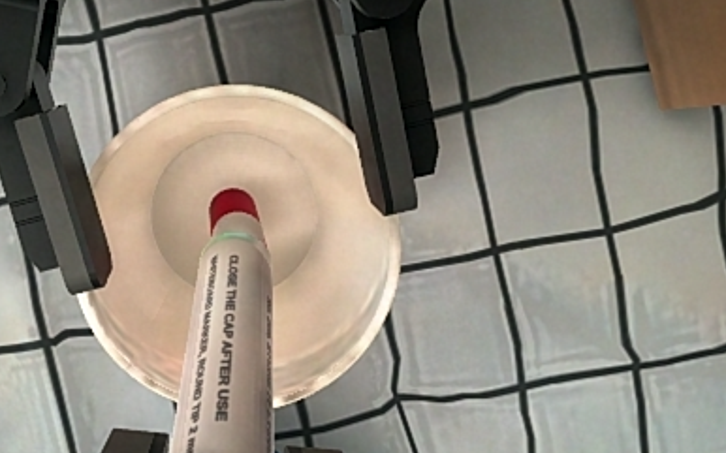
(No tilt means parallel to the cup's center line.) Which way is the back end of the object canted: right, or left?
It's canted left.
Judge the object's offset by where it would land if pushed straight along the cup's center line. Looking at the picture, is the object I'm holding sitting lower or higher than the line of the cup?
higher
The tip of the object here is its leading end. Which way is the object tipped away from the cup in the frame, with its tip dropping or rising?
rising
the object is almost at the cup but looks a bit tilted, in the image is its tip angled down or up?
its tip is angled up.
